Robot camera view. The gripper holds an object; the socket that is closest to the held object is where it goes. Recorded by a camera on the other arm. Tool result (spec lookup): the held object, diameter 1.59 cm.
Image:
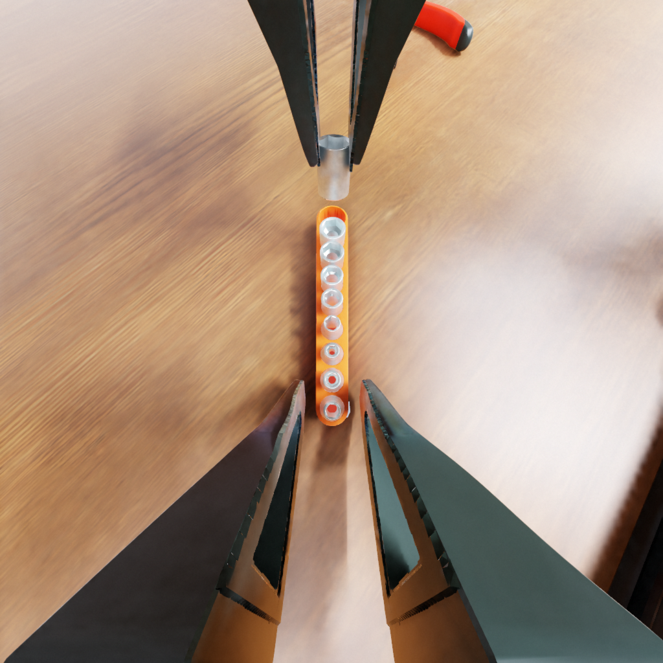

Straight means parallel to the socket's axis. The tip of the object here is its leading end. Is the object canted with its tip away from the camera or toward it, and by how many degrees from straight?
Tip toward the camera, 14.4°

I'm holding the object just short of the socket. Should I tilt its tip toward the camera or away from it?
Away from the camera.
